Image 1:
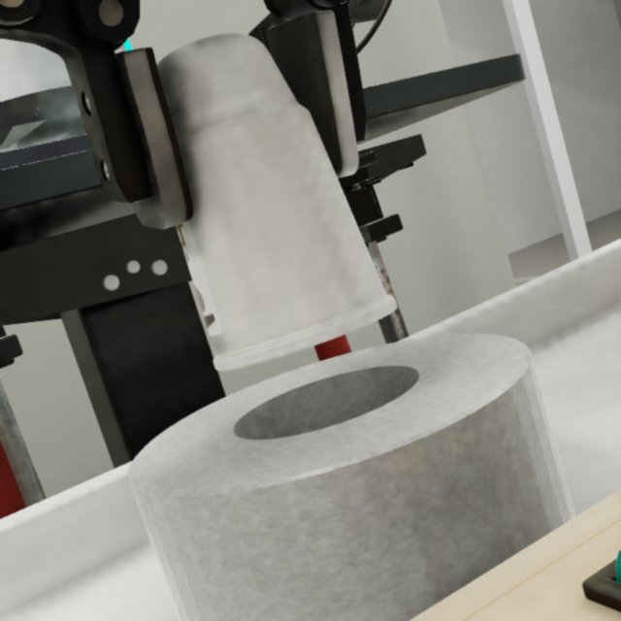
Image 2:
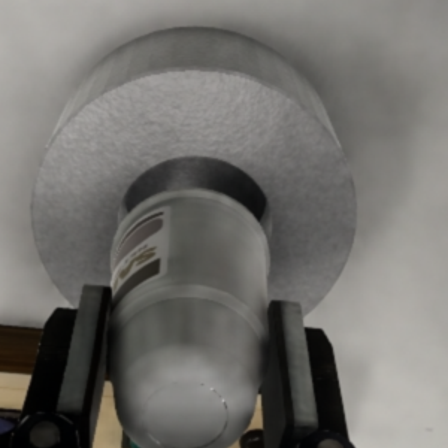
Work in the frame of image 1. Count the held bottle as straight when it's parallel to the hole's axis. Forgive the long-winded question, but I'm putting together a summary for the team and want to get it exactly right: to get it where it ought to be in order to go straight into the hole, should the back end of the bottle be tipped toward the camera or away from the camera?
Toward
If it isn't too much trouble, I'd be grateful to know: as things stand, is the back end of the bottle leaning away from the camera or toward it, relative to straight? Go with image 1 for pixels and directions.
Away
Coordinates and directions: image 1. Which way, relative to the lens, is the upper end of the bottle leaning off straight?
Away from the lens
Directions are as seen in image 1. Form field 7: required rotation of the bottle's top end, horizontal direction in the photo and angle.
Right, 2°
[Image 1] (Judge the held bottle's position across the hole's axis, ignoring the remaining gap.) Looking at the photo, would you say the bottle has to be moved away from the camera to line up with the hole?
Yes
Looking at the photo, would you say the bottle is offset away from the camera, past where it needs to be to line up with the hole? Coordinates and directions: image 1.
No
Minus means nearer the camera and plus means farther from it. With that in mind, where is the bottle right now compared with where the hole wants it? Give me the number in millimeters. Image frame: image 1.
-2.3 mm
